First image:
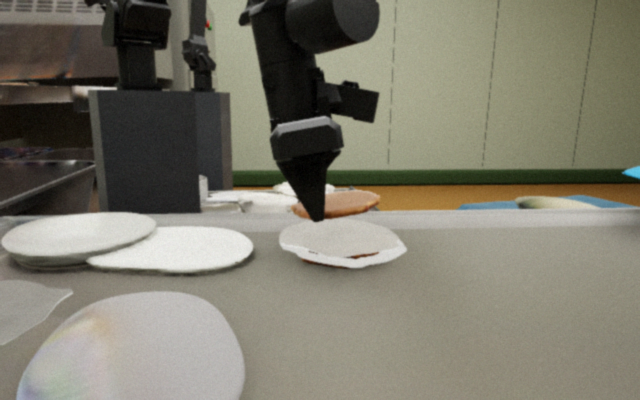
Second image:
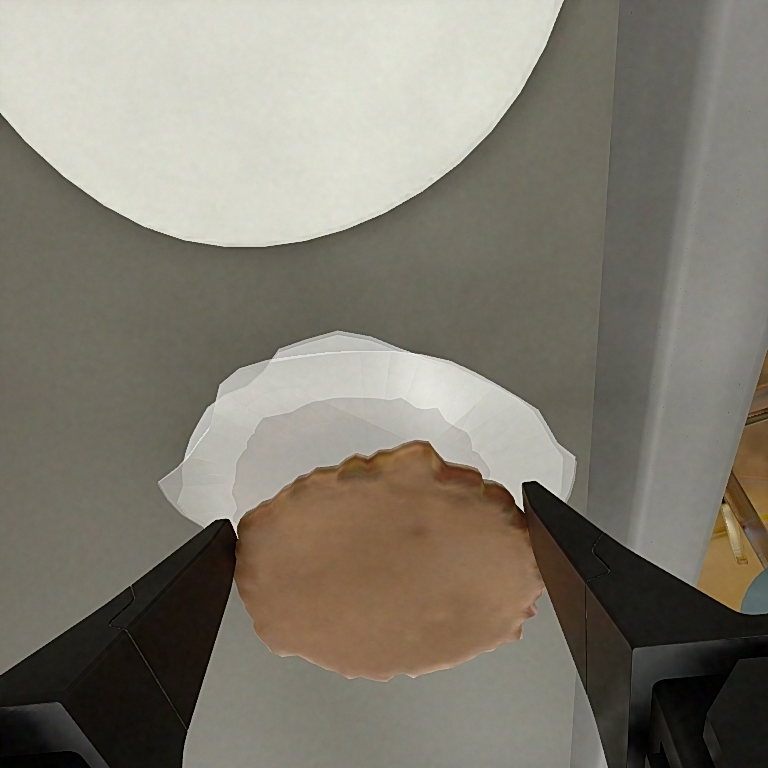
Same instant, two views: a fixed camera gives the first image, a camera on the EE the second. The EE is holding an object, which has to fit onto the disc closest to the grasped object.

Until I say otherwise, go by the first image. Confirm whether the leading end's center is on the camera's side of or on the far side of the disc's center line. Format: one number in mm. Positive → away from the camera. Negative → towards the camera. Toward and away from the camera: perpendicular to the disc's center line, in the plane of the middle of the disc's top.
+6
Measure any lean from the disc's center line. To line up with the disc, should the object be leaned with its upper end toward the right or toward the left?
Its upper end should be leaned toward the right.
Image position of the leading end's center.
[335, 207]
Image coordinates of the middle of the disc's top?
[339, 234]
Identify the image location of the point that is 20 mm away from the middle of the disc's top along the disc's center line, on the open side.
[339, 216]
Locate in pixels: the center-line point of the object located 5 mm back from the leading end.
[334, 202]
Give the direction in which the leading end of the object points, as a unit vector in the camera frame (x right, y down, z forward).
[0.16, 0.96, 0.23]
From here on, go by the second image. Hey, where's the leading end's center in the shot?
[385, 567]
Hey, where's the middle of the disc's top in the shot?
[367, 499]
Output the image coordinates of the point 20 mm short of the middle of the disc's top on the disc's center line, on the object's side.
[366, 551]
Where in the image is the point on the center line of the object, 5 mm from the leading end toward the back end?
[385, 580]
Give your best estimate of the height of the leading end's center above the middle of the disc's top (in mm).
29 mm
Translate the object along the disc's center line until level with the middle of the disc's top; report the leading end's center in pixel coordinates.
[385, 489]
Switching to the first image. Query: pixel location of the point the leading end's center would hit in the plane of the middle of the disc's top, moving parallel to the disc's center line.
[334, 232]
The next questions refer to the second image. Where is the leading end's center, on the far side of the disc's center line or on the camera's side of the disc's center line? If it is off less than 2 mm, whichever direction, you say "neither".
camera's side
